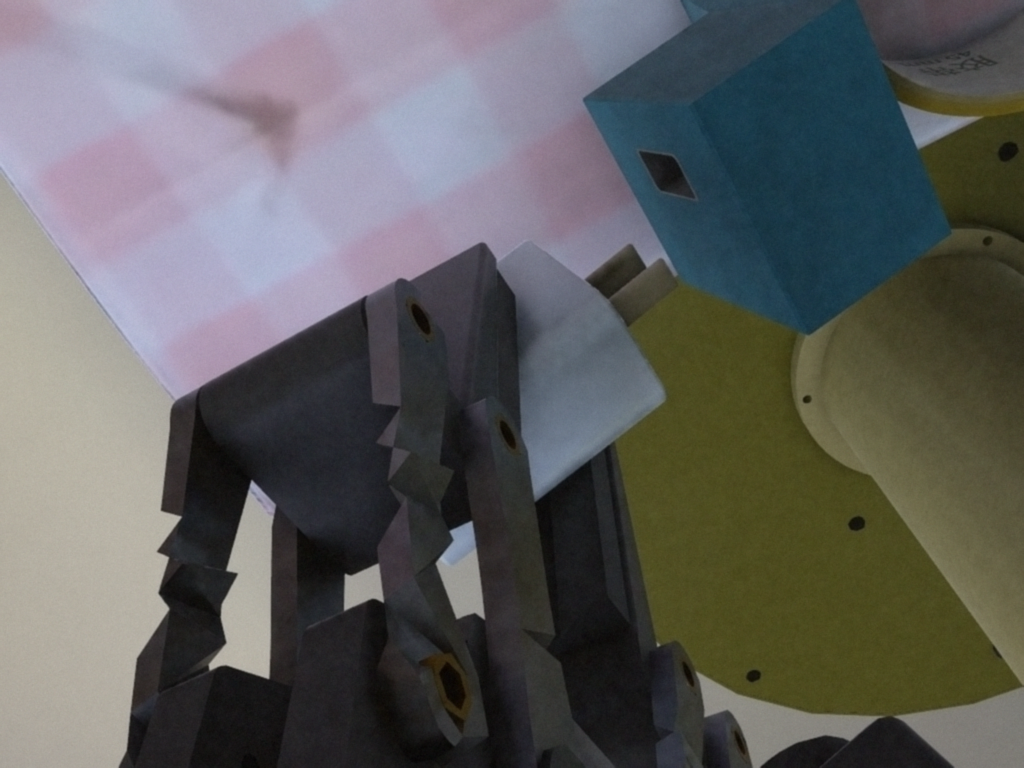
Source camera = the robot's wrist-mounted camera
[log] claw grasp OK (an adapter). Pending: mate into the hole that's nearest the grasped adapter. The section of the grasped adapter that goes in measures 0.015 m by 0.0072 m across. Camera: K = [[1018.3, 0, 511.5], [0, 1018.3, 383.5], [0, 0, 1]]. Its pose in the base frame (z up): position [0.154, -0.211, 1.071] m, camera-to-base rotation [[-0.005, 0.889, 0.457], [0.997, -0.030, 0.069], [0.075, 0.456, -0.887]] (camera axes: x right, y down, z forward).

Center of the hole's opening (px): (666, 174)
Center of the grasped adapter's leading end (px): (655, 262)
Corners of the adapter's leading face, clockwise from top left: (631, 239), (664, 257), (681, 286), (647, 267)
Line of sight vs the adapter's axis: 77 degrees
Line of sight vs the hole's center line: 72 degrees
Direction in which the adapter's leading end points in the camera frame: [0.80, -0.60, 0.04]
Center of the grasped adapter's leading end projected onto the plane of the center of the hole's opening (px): (704, 228)
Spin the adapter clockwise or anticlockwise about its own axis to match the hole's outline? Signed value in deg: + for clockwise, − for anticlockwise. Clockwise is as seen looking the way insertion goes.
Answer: -5
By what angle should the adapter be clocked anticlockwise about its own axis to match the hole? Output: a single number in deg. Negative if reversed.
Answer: 5
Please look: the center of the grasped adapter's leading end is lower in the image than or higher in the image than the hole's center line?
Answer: Lower
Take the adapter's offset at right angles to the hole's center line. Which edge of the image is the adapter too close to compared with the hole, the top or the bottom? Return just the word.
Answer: bottom
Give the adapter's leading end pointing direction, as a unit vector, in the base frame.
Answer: [-0.52, 0.82, -0.25]
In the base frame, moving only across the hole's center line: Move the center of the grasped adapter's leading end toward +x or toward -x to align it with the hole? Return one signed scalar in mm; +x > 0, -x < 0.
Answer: -9.3
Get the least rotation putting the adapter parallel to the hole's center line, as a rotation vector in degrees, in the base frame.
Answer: [0, -1, -2]
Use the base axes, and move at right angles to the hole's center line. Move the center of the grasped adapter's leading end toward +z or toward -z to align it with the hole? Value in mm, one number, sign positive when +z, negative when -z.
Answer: -5.0
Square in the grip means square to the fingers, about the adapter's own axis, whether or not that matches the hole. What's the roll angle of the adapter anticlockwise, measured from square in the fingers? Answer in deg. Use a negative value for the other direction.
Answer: 3
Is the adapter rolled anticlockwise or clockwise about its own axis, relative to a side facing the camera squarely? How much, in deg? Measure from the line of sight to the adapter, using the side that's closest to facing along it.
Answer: Clockwise, 27 degrees
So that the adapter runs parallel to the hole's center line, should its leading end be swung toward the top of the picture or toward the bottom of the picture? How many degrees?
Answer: Down, 2 degrees
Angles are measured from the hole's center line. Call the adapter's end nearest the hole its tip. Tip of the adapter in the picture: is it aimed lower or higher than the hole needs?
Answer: higher
